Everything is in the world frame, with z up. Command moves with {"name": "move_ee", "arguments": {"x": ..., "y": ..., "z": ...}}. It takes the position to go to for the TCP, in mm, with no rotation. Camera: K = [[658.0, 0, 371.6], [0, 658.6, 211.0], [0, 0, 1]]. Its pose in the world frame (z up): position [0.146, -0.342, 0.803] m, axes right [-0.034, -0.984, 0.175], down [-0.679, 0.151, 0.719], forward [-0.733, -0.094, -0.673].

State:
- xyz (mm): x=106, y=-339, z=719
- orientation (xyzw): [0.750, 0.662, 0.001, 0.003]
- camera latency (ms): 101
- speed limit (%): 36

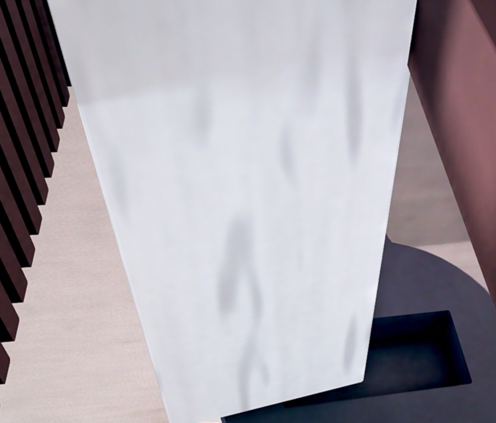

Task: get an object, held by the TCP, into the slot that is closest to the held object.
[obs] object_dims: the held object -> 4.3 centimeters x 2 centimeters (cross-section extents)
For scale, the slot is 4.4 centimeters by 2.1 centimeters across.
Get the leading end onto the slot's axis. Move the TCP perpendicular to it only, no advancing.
{"name": "move_ee", "arguments": {"x": 103, "y": -365, "z": 719}}
